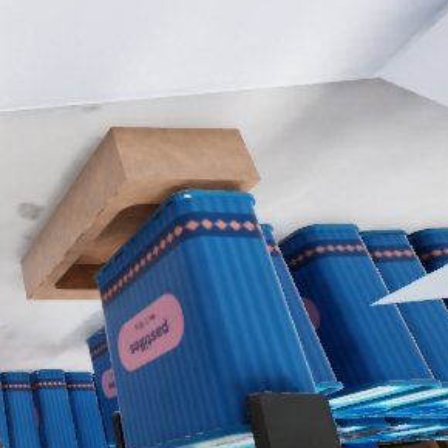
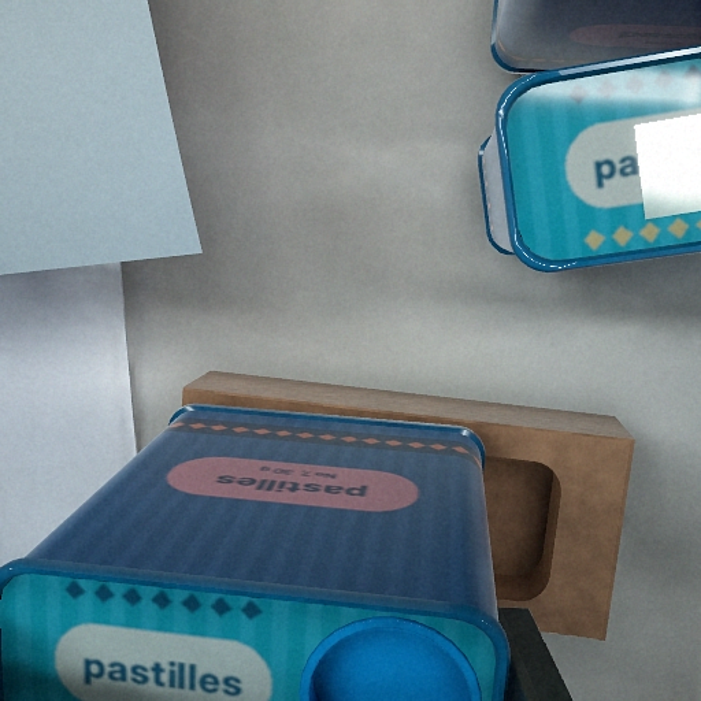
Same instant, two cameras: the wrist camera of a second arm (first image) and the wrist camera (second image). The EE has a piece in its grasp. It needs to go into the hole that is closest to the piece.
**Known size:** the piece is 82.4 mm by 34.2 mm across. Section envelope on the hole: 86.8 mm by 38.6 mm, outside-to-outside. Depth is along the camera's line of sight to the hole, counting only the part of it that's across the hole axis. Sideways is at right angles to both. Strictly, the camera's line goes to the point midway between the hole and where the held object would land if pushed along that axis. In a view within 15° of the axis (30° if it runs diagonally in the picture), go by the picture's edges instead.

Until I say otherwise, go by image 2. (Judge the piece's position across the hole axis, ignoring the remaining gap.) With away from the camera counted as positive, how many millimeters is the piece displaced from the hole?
-5.4 mm
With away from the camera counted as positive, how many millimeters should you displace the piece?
5.4 mm
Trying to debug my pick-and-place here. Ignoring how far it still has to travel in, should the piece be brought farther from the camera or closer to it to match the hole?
Farther
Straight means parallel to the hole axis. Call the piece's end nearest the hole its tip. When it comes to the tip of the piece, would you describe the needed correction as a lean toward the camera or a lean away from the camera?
Away
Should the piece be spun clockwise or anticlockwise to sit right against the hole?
clockwise
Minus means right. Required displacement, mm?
-20.1 mm
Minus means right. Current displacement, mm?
20.1 mm
